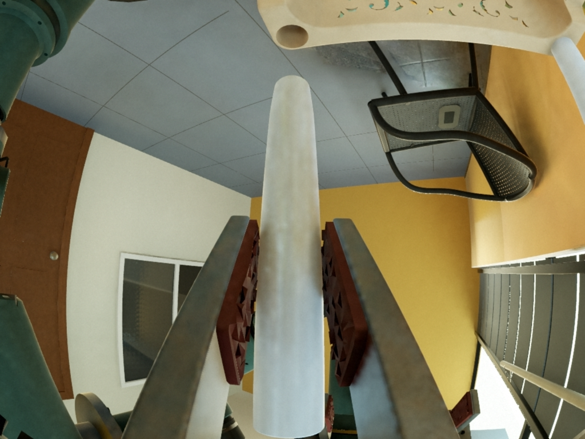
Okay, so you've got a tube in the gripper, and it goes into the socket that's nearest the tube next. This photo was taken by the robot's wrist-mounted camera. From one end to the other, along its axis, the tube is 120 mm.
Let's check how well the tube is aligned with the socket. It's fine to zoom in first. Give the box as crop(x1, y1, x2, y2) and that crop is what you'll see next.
crop(150, 0, 420, 270)
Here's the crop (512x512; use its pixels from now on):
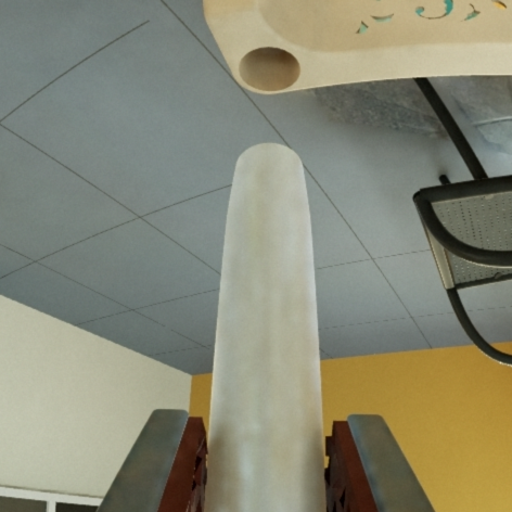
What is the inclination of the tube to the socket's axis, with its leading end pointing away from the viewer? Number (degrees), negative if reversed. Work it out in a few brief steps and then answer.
If it were straight, the tube would be seen about 51° from end-on
It's seen about 37° from end-on
Its back end leans 51 - 37 = 14° toward the viewer, so its leading end points away from the viewer
Answer: 14
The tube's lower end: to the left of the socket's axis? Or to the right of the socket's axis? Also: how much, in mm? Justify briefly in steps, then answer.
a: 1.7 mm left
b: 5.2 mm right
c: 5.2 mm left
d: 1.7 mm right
Leading end at (269, 168), socket at (269, 69)
Gap along the axis ≈ 35.6 mm
Pushed straight in, it lands at (275, 70)
Its miss has a component of 6.3 px to the right
Scale that way ≈ 3.81 px/mm
Offset = 6.3 / 3.81 = 1.7 mm
Answer: d
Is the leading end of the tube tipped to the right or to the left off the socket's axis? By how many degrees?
1° left
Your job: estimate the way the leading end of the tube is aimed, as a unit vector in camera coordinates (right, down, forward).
[0.01, -0.90, 0.43]
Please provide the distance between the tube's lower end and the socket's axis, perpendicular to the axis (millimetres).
1.7
